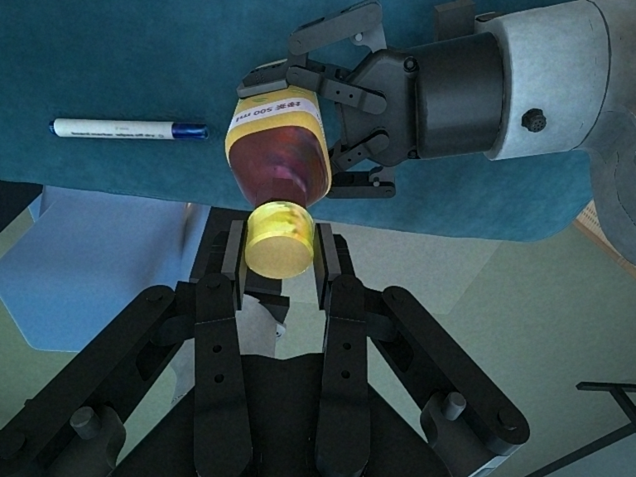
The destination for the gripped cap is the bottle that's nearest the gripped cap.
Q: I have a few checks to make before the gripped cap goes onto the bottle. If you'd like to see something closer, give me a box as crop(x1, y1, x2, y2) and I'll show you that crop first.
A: crop(240, 170, 360, 290)
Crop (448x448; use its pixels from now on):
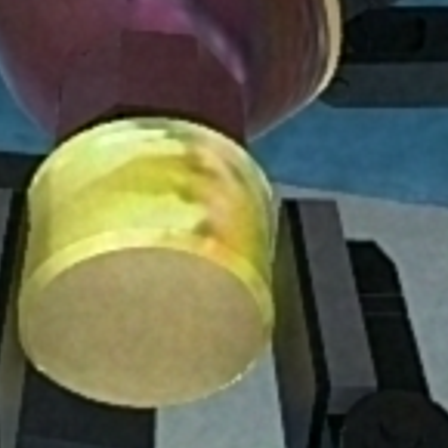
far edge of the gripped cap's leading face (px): (148, 304)
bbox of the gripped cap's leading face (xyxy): [26, 115, 273, 303]
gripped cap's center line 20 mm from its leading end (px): (150, 317)
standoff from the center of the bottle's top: 4 mm

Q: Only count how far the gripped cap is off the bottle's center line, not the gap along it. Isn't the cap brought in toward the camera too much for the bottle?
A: No

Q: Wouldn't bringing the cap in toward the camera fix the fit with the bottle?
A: Yes
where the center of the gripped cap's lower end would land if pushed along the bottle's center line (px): (151, 195)
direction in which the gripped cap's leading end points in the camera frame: [-0.08, -0.65, 0.75]
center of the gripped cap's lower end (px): (151, 215)
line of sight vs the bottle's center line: 37°
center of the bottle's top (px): (148, 186)
